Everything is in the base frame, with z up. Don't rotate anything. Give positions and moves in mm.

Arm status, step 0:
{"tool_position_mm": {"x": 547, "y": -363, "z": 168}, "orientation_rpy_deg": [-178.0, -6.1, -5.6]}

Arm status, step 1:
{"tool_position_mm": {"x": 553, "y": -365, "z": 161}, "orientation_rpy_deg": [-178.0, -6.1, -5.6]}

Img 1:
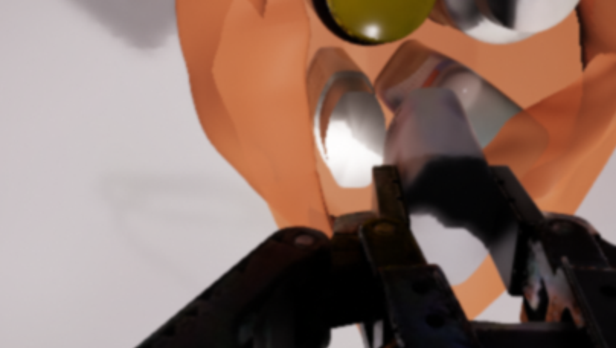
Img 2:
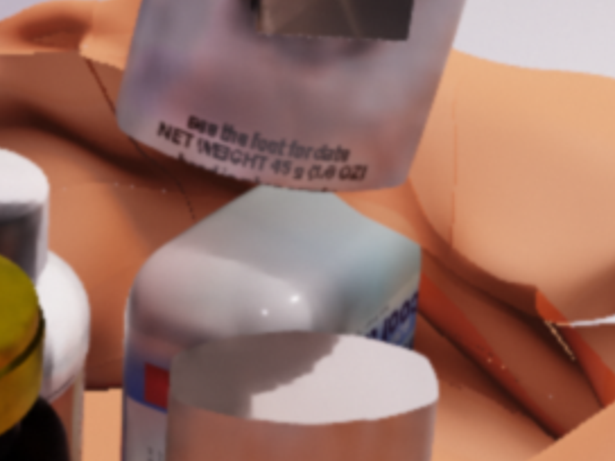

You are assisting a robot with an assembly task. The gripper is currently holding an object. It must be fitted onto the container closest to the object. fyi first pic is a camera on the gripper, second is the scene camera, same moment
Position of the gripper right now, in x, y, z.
{"x": 553, "y": -365, "z": 161}
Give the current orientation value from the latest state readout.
[-178.0, -6.1, -5.6]
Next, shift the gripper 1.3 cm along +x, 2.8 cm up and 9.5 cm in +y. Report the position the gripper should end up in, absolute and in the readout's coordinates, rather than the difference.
{"x": 566, "y": -270, "z": 189}
